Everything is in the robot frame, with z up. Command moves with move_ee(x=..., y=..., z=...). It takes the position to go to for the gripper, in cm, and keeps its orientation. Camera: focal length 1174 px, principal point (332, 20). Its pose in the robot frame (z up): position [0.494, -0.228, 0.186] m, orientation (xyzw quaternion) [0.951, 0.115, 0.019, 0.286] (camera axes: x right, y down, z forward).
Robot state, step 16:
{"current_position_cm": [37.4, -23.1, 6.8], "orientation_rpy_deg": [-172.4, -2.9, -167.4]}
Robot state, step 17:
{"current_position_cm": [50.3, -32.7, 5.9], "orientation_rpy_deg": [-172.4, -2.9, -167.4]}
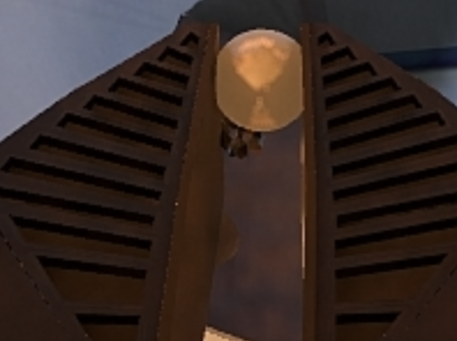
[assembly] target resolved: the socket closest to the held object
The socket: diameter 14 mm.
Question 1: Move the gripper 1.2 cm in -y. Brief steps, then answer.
Now at [50.3, -32.7, 5.9]
Move by [0.0, -1.2, 0.0]
x: 50.3 + 0.0 = 50.3
y: -32.7 - 1.2 = -33.9
z: 5.9 + 0.0 = 5.9
Final answer: move_ee(x=50.3, y=-33.9, z=5.9)
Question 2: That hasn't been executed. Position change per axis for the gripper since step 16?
[12.9, -9.6, -0.9]
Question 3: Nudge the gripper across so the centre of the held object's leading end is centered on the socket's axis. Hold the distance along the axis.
move_ee(x=50.3, y=-32.7, z=5.5)
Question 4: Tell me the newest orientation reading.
[-172.4, -2.9, -167.4]
